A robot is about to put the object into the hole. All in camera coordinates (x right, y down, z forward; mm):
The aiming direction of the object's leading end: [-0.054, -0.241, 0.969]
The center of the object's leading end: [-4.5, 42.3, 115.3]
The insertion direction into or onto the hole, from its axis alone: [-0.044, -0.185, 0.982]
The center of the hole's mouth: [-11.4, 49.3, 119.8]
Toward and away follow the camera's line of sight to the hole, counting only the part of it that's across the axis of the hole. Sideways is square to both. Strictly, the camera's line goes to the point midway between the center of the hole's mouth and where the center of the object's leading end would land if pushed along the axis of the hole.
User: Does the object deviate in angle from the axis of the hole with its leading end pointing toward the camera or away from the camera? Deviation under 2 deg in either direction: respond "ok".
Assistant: Toward

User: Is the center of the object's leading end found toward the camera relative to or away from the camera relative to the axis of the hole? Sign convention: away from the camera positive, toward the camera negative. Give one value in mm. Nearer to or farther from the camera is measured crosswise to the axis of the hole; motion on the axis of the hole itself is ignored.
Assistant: -8

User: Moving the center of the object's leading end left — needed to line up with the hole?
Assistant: Yes

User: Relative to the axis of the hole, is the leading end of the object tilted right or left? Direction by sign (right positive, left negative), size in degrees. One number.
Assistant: -0.7
